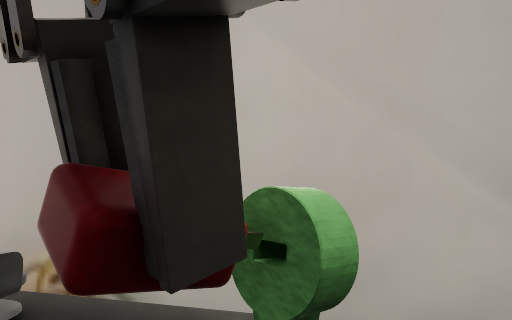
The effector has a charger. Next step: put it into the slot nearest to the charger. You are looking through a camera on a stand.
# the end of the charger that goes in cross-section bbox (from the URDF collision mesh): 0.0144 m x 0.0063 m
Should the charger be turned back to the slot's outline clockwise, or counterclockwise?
counterclockwise

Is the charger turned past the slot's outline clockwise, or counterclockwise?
clockwise

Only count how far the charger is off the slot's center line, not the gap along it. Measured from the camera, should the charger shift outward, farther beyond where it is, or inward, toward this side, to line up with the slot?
Inward

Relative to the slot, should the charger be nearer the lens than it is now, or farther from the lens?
Nearer

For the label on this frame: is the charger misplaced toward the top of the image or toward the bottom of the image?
Top

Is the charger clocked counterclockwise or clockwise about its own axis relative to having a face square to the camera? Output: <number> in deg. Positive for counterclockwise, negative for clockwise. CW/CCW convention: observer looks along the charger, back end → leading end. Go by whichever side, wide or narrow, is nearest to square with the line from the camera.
-28

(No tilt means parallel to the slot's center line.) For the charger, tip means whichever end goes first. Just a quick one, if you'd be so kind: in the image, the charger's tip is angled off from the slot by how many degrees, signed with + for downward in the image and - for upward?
+4°

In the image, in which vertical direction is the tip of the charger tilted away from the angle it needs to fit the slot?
Down

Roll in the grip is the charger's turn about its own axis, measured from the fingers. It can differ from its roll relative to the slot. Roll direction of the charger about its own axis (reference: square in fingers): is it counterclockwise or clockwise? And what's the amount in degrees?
17 degrees clockwise
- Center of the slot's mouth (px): [269, 252]
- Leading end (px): [249, 231]
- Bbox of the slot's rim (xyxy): [253, 238, 286, 268]
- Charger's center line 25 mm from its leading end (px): [189, 229]
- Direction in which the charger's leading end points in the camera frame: [0.73, 0.14, 0.67]
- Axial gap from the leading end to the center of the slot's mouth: 1.8 mm
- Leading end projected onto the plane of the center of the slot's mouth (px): [253, 230]
